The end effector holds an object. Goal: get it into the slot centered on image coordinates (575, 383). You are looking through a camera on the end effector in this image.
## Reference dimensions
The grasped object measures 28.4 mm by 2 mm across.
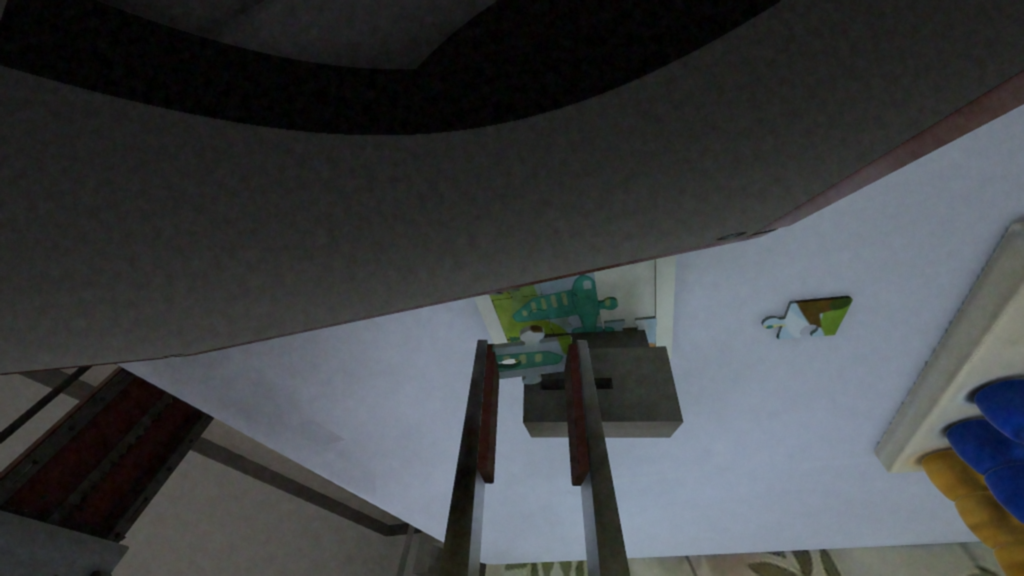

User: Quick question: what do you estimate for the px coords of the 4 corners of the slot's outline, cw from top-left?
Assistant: (539,379), (611,377), (613,388), (539,390)
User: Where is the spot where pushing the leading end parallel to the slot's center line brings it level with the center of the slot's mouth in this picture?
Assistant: (532,383)
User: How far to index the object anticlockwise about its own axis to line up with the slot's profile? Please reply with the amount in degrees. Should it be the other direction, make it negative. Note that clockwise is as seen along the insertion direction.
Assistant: -9
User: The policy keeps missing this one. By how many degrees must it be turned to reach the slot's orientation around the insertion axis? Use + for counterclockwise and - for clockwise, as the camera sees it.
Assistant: -9°
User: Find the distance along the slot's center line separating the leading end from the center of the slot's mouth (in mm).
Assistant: 2.0 mm
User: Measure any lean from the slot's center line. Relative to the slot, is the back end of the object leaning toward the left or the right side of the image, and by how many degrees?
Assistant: Toward the right side, 7 degrees
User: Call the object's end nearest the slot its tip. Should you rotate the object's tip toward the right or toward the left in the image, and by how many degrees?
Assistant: Toward the right, 7°
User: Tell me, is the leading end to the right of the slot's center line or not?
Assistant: no
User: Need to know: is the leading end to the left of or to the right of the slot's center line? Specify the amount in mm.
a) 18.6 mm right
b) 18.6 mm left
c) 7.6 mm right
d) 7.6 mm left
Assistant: b
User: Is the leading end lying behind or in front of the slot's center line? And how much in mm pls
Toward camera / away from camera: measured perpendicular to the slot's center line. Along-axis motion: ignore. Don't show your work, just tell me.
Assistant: behind, 3.9 mm
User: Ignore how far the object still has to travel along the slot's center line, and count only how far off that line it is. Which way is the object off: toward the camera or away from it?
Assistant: Away from the camera, 3.9 mm.
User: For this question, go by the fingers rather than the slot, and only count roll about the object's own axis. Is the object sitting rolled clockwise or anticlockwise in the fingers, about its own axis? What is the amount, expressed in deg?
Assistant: anticlockwise, 8°
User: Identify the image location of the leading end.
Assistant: (531,382)
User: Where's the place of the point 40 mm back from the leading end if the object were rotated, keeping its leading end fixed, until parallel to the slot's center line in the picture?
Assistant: (517,342)
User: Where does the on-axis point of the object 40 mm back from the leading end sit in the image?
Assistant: (531,340)
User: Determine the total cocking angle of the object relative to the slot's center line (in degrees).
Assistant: 7°
